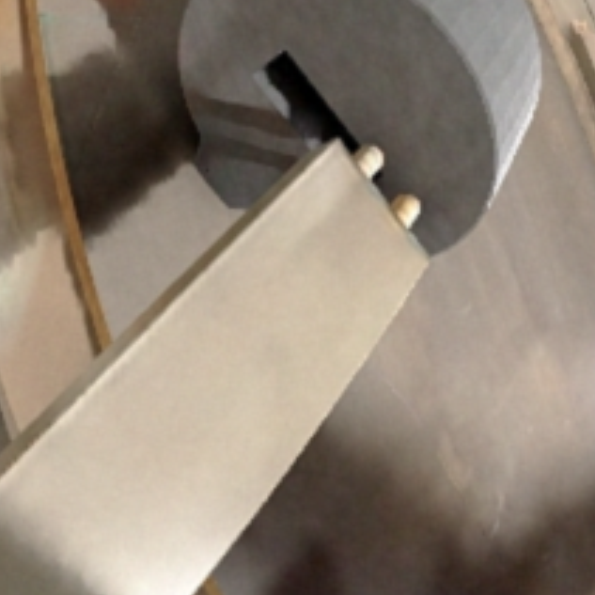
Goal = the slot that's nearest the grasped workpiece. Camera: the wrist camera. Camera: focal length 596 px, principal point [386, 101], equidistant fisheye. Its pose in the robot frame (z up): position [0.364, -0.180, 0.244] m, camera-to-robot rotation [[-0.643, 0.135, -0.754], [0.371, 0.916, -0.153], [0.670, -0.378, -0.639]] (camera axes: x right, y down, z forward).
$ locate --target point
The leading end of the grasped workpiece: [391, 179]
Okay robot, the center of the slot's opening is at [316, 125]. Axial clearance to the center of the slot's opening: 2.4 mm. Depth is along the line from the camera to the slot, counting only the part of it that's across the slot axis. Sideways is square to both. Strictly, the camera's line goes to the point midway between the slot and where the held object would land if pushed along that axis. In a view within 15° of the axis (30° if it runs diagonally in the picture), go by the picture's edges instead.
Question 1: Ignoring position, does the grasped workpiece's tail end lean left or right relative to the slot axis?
Left

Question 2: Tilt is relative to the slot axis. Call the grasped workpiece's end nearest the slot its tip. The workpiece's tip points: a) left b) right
b

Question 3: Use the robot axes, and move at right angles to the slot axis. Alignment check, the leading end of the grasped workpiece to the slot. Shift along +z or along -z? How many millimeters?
13.9 mm -z

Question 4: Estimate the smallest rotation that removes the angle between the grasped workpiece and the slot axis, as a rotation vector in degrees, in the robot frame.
[0, -1, 2]

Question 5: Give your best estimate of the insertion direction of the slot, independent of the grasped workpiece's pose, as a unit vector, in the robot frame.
[-0.91, -0.40, 0.00]

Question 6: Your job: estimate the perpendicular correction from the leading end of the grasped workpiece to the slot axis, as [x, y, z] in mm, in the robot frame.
[10.6, -24.0, -13.9]

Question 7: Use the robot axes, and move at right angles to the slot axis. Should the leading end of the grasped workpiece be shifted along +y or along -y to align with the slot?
-y

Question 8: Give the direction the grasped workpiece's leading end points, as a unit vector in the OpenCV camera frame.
[0.47, -0.48, 0.74]

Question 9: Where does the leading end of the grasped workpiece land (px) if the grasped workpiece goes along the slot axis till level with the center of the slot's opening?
[394, 174]
